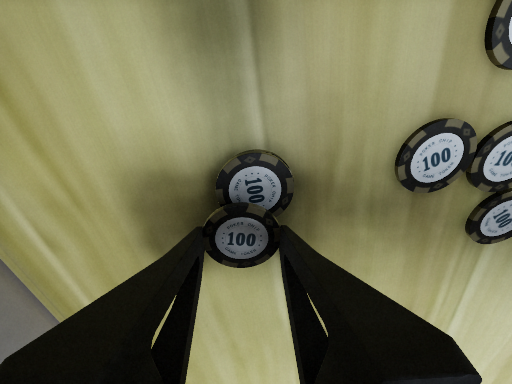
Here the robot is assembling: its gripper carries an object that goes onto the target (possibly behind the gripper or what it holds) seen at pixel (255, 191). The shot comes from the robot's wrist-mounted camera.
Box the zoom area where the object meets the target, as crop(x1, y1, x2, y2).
crop(110, 110, 330, 330)
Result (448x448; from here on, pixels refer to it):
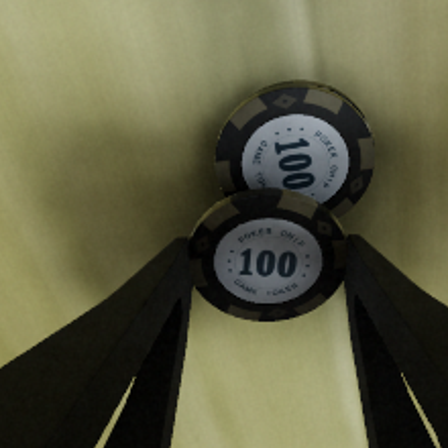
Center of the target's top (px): (295,165)
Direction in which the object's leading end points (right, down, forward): [-0.06, -0.47, 0.88]
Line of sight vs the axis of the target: 27°
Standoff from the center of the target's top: 8.3 mm
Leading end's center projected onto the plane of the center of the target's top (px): (268,235)
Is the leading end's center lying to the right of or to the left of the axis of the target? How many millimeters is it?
Left, 8.2 mm
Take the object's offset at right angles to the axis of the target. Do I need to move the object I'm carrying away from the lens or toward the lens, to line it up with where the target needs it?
I need to move it toward the lens.
